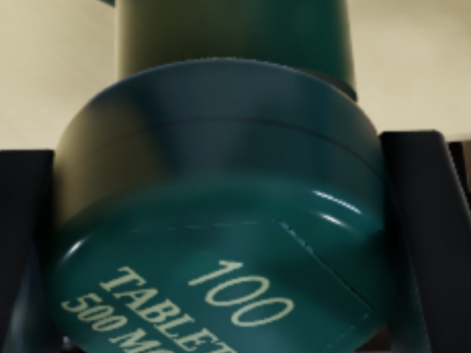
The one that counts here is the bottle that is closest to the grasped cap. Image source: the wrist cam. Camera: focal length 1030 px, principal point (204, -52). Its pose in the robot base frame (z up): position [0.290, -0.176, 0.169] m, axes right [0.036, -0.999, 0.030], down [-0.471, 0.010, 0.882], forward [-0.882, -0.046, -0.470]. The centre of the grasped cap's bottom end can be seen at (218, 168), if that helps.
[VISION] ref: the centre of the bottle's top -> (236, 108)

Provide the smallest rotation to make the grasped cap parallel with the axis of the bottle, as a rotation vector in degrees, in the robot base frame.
[2, -22, 0]
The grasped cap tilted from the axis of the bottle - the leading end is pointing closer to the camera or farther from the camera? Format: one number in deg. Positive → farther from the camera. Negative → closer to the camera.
+21.8
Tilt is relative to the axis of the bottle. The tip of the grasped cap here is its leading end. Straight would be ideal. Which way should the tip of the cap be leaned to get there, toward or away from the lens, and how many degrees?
Toward the lens, 21.8°
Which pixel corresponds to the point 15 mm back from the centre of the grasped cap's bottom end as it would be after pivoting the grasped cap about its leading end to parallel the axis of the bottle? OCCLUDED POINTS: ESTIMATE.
(223, 298)
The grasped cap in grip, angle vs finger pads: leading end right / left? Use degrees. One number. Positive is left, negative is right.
+0.4
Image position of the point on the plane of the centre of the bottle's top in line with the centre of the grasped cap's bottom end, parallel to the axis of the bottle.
(216, 98)
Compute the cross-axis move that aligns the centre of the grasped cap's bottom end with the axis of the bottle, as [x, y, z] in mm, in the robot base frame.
[-3.7, -2.7, 0.0]
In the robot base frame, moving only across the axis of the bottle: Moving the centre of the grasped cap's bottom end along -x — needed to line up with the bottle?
Yes
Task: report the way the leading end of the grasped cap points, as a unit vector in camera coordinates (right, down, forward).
[-0.01, -0.64, 0.76]
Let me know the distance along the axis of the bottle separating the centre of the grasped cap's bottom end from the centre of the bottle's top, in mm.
9 mm
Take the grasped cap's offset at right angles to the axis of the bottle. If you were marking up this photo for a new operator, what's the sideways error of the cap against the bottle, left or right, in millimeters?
Left, 2 mm
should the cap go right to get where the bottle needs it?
yes
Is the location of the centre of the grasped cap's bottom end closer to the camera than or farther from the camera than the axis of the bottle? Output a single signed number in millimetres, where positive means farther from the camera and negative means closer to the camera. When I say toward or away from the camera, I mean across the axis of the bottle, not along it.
-4
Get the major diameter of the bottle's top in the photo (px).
243 px
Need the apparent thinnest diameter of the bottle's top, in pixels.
82 px
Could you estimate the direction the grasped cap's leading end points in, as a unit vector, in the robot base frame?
[-0.37, -0.03, -0.93]
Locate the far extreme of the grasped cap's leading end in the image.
(223, 261)
